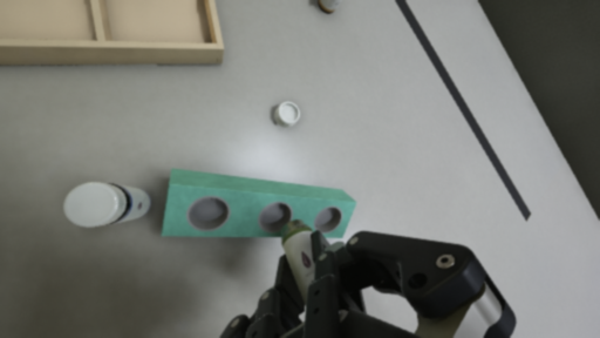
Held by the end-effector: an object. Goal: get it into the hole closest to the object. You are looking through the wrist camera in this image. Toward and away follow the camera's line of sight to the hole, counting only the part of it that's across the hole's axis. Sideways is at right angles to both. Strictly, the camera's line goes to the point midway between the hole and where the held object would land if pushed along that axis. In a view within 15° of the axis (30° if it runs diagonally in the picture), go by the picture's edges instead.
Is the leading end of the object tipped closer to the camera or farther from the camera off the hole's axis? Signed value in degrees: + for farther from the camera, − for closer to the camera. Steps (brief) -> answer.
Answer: Leading end at (292, 227)
30 mm back along its center line: (309, 264)
If it were straight, that would be at (309, 255)
The difference has a component of 9.6 px farther from the camera
At about 1.05 px/mm, that's 9.6 / 1.05 = 9.1 mm
Its tail end leans asin(9.1 / 30) = 18° that way, so its leading end points closer to the camera
So: -18
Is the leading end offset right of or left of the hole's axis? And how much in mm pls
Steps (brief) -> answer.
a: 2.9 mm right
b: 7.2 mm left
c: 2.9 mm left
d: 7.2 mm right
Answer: Leading end at (292, 227), hole at (276, 217)
Gap along the axis ≈ 12.2 mm
Pushed straight in, it lands at (287, 218)
Its miss has a component of 9.4 px right
Scale that way ≈ 1.31 px/mm
Offset = 9.4 / 1.31 = 7.2 mm
So: d
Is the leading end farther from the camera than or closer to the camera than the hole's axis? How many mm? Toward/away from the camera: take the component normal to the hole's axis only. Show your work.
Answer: Leading end at (292, 227), hole at (276, 217)
Gap along the axis ≈ 12.2 mm
Pushed straight in, it lands at (287, 218)
Its miss has a component of 6.6 px farther from the camera
Scale that way ≈ 1.02 px/mm
Offset = 6.6 / 1.02 = 6.5 mm
So: 6.5 mm farther
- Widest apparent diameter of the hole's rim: 33 px
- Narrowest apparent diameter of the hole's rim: 26 px
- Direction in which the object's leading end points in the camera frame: [-0.38, -0.65, 0.66]
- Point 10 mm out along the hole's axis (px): (280, 225)
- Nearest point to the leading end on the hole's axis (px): (280, 226)
